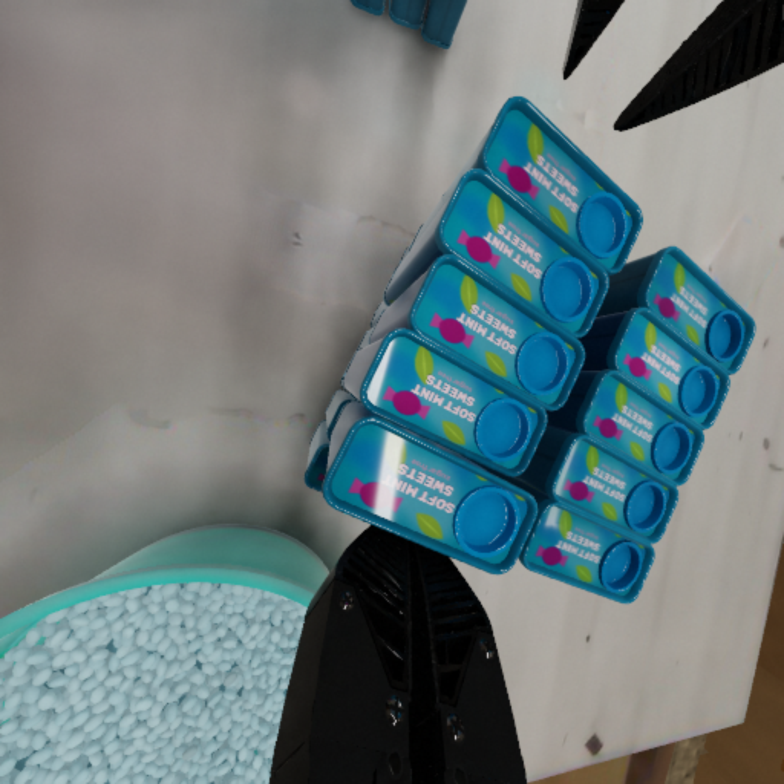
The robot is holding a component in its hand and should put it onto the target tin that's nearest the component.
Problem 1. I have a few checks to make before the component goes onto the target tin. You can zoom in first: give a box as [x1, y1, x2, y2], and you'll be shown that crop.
[290, 370, 540, 620]
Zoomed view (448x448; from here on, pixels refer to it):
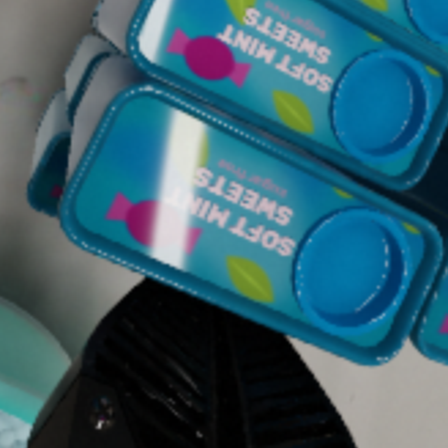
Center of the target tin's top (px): (168, 124)
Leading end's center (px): (179, 130)
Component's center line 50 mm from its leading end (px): (209, 166)
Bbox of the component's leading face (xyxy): [72, 53, 277, 202]
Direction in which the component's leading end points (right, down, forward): [-0.19, -0.03, 0.98]
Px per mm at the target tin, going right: 2.3
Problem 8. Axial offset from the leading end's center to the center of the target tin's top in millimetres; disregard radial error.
Can't tell exactly at this size: roughly 0 to 18 mm. A closer look would settle it.
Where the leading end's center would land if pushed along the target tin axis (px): (173, 124)
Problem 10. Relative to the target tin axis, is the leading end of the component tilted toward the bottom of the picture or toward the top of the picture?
Down
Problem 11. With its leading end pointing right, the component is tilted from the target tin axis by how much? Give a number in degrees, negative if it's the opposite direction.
+2
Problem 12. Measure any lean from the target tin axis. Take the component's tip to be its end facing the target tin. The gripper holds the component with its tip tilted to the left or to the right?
The tip is tilted to the right.
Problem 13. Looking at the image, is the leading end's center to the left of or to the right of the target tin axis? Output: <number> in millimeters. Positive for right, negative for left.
+2.5
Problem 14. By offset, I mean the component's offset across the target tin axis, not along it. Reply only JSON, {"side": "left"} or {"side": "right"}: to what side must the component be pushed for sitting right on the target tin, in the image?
{"side": "left"}
